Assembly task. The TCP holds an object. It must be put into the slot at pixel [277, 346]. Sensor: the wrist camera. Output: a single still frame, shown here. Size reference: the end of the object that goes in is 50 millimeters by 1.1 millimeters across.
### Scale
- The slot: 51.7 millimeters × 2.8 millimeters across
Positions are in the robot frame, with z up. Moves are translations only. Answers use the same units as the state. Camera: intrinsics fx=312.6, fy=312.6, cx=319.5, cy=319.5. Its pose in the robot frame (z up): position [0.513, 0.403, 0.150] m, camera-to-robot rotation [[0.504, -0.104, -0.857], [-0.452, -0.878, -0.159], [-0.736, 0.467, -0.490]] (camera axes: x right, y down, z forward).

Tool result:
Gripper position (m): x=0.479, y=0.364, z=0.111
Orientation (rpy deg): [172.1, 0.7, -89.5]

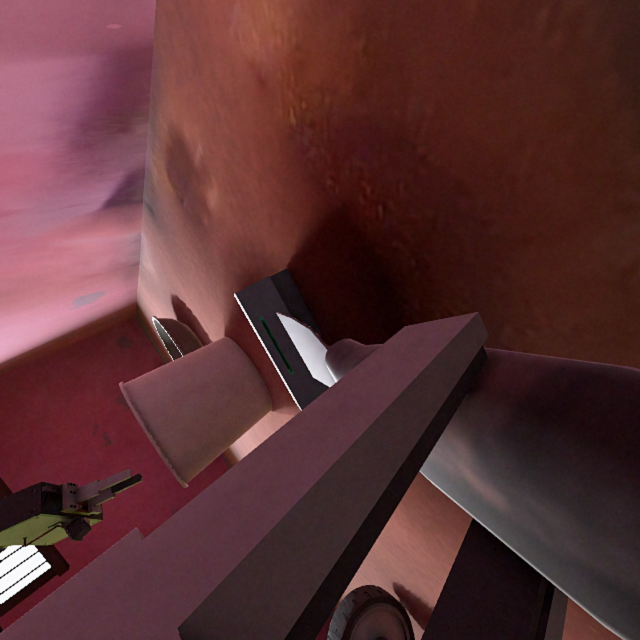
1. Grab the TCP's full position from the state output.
x=0.479, y=0.364, z=0.111
